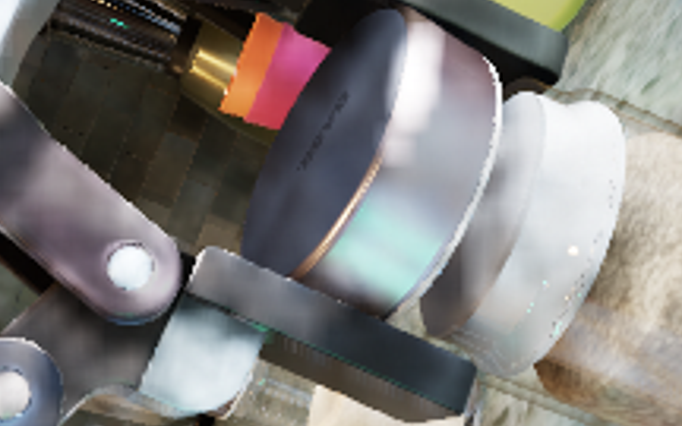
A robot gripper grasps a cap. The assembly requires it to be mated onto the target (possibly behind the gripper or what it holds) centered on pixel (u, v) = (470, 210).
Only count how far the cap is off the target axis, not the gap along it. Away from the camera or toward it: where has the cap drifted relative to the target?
Away from it
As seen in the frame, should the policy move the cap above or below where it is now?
Above
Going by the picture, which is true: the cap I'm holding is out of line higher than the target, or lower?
lower
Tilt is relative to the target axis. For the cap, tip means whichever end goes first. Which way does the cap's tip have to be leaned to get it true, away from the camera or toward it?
Toward
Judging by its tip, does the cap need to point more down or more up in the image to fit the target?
up
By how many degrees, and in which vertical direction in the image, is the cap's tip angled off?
4.9° down
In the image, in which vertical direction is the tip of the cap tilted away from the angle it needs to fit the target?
Down
